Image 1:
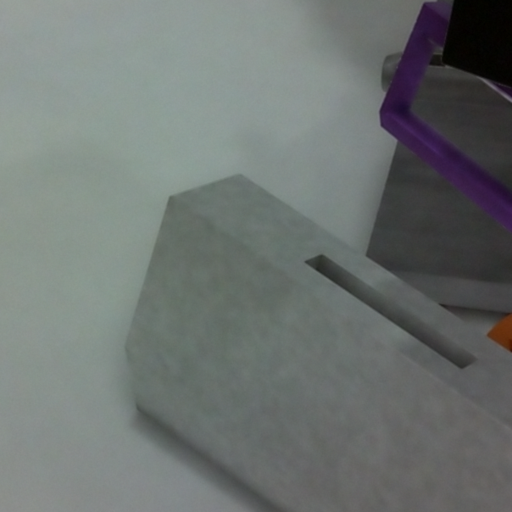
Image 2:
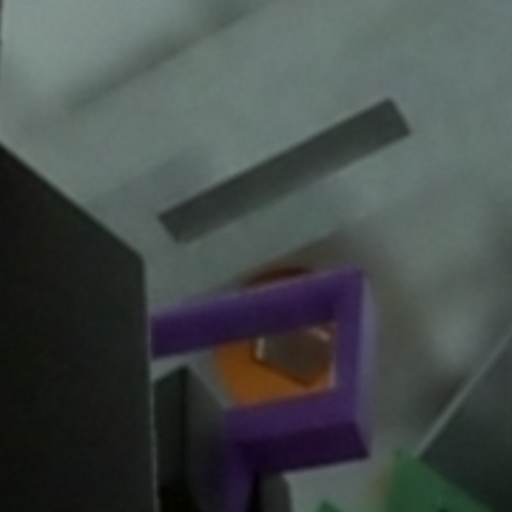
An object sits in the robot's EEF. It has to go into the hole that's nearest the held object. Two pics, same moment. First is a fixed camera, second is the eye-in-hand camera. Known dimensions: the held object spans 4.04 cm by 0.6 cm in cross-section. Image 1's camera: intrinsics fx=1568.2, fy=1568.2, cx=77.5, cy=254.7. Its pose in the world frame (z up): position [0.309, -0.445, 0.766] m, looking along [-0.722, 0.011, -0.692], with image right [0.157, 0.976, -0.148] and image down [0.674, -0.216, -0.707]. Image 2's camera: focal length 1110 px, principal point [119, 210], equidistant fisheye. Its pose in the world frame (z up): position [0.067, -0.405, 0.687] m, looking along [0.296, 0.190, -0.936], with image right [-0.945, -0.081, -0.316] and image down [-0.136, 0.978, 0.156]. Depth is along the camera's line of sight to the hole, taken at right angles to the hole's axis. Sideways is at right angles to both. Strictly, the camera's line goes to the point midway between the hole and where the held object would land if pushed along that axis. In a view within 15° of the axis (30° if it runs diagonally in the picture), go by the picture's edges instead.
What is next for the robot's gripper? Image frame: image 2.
Twist the object 12° counterclockwise, as seen from its rear end. Shift the object 6.3 mm right and 1.1 mm farther from the camera. Then slide it straight in.
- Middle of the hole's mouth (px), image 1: [389, 309]
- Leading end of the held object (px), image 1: [452, 178]
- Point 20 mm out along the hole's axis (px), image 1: [421, 228]
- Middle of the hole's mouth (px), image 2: [280, 176]
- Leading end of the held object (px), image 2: [211, 309]
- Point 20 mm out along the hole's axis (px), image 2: [270, 253]
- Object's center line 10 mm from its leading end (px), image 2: [199, 364]
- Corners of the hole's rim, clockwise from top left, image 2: [154, 215], [390, 97], [413, 133], [179, 247]
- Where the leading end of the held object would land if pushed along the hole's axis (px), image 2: [238, 163]
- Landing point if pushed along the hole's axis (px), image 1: [391, 326]
